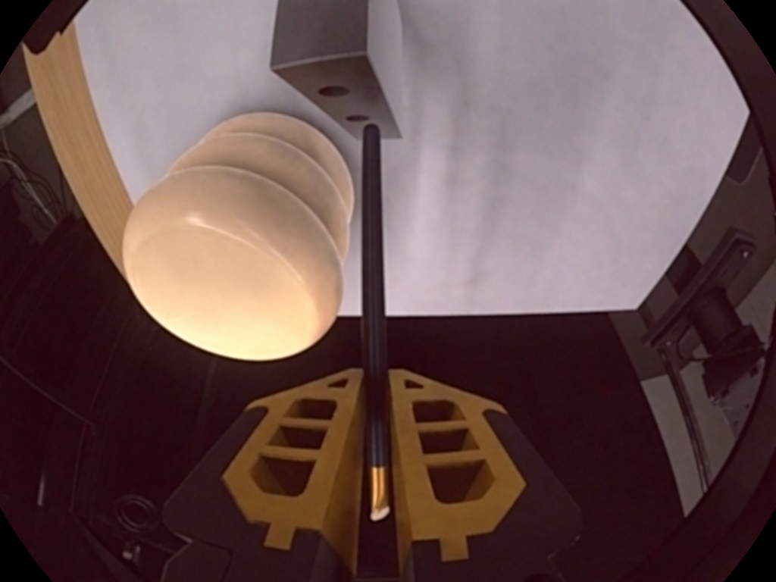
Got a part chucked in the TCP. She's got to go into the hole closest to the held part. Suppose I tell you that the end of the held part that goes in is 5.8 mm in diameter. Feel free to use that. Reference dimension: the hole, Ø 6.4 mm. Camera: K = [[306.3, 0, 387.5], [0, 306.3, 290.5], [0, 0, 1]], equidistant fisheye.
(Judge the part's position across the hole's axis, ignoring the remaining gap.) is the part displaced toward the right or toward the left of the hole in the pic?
toward the right

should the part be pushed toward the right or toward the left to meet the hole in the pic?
toward the left

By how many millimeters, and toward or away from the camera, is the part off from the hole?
6.5 mm toward the camera.

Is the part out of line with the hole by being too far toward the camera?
Yes

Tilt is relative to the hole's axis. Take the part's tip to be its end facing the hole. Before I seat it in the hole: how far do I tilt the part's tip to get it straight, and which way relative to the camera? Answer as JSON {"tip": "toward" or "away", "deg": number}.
{"tip": "away", "deg": 3}

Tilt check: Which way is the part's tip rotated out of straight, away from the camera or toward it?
The tip is rotated 3° toward the camera.
